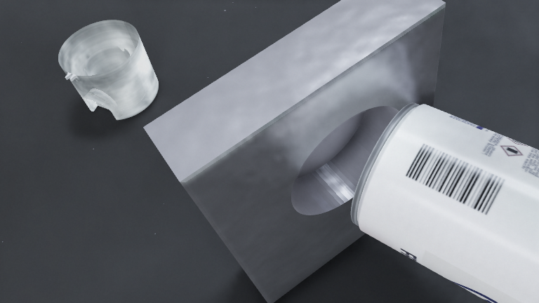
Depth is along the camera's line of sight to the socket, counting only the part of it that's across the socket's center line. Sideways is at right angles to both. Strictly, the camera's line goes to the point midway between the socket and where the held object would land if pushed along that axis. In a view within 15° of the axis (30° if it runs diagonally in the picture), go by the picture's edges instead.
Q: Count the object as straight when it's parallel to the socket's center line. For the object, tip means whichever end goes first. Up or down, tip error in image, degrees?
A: Down 18°
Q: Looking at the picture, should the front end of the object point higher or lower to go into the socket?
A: higher
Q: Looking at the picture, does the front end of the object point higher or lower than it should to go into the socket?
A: lower
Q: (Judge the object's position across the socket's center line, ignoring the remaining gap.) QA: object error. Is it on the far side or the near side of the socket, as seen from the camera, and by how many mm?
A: Far side, 4 mm
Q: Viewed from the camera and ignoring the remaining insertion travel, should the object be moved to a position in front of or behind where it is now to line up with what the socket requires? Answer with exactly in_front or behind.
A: in_front
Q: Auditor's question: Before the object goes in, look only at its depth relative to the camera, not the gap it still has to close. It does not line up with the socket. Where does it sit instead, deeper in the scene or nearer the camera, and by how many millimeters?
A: Deeper in the scene, 4 mm
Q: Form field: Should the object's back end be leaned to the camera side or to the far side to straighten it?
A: The back end should be leaned 9° to the camera side.
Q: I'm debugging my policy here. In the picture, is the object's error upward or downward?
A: Upward
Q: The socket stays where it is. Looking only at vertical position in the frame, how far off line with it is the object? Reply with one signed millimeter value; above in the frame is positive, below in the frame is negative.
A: +11 mm
